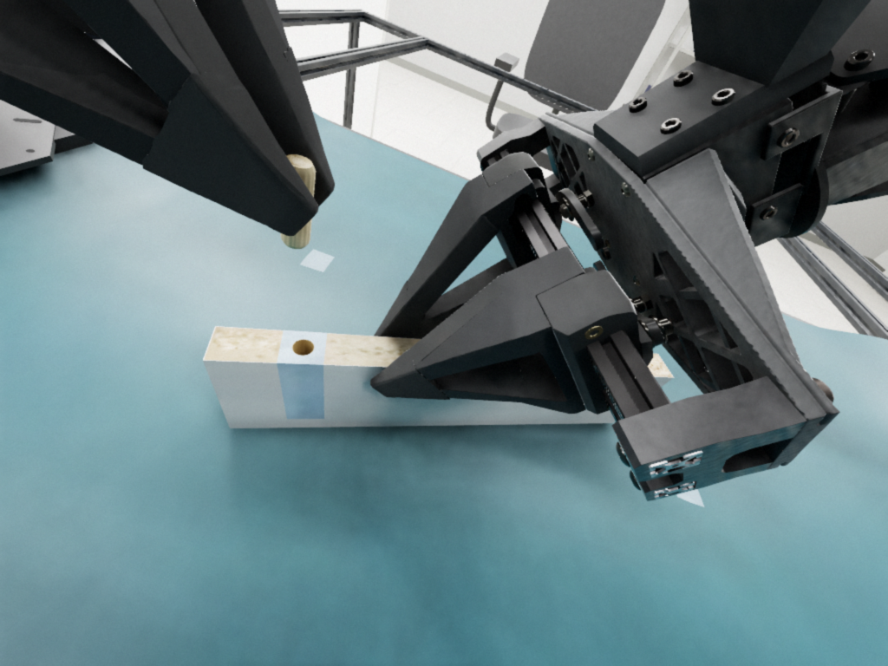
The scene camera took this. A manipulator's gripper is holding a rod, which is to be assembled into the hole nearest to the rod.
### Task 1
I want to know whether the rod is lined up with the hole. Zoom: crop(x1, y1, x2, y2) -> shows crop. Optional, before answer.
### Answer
crop(120, 120, 460, 460)
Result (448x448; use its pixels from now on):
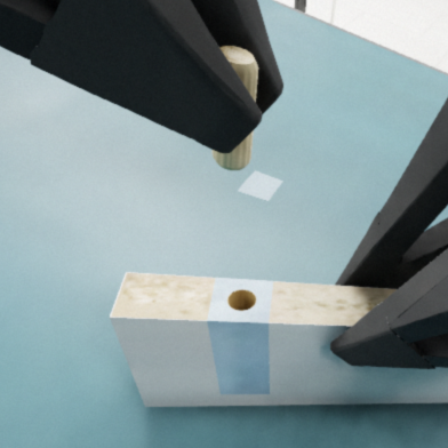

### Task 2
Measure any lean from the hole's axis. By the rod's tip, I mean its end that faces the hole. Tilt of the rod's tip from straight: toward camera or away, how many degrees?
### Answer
Away, 1.9°

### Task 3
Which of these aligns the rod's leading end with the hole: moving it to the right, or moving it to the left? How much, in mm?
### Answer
2 mm right

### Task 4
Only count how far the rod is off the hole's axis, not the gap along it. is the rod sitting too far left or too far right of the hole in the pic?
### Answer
too far left

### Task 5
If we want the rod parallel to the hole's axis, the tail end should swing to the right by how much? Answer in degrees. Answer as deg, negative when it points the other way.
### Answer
-3.4

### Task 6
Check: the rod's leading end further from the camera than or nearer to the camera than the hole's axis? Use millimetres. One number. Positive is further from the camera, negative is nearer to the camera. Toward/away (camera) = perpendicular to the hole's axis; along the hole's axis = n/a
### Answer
+2

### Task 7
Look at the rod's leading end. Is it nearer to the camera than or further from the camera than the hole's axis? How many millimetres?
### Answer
2 mm further

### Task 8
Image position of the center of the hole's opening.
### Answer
[242, 300]

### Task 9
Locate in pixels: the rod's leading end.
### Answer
[231, 161]

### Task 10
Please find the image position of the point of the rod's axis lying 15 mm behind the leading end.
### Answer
[234, 101]

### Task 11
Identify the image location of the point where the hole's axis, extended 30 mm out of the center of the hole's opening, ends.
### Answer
[240, 227]

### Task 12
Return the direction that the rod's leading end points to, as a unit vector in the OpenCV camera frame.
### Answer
[-0.34, 0.62, 0.71]

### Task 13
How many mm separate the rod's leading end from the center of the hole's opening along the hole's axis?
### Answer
49 mm

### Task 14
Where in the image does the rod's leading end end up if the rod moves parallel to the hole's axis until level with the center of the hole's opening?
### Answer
[236, 295]

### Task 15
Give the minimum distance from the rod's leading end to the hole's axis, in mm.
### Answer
2
